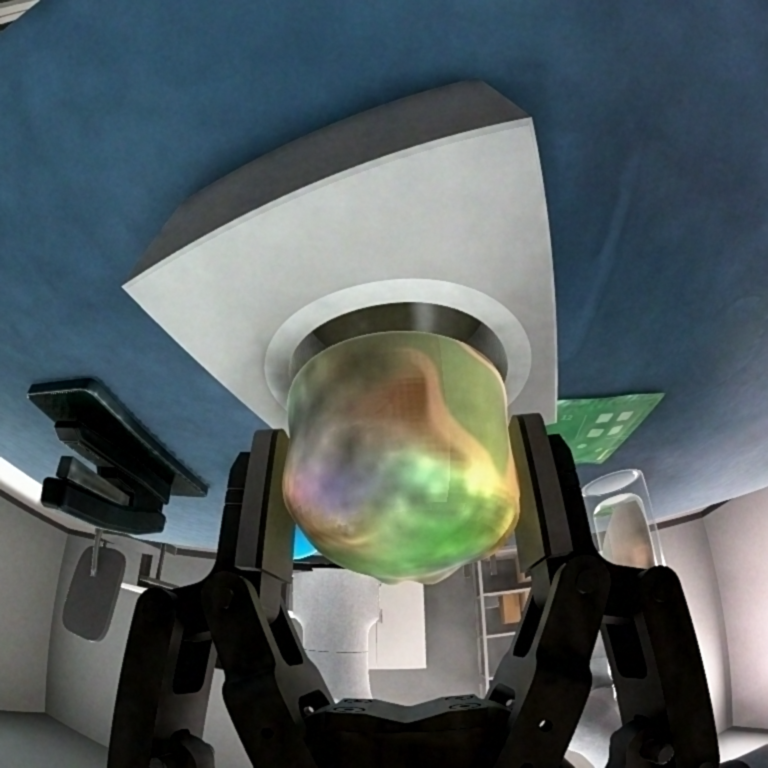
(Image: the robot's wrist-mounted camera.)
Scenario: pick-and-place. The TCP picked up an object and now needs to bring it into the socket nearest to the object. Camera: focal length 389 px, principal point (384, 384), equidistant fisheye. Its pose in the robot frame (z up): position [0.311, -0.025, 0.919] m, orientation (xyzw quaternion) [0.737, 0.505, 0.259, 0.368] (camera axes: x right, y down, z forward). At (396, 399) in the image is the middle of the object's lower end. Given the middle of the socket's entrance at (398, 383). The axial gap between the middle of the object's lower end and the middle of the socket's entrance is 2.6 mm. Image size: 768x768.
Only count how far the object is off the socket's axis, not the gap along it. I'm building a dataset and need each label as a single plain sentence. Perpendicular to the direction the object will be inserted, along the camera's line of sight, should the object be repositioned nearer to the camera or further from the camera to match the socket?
It should be repositioned nearer to the camera.
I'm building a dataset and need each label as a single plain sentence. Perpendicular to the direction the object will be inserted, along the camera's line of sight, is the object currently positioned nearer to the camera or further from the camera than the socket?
It is positioned further from the camera.
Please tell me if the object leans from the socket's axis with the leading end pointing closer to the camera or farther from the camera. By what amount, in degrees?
1° farther
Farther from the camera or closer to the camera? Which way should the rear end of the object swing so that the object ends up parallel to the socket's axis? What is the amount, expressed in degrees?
1° farther
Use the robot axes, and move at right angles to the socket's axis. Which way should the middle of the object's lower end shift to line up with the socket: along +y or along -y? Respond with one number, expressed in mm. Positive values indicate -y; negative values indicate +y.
-2.3
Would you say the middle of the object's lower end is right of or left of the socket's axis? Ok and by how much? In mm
0.9 mm left
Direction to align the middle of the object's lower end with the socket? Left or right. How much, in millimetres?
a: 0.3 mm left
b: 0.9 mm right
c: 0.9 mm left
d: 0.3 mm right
b
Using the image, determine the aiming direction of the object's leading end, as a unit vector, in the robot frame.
[0.01, -0.01, -1.00]
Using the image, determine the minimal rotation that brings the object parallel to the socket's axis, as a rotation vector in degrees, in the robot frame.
[1, 1, 0]
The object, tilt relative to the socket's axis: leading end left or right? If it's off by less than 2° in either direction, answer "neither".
neither
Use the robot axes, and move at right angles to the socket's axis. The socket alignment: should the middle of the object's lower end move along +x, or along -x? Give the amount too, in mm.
4.0 mm -x
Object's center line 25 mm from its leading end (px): (399, 479)
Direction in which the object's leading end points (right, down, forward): [-0.02, -0.79, 0.61]
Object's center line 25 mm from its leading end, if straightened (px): (398, 479)
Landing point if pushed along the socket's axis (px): (395, 392)
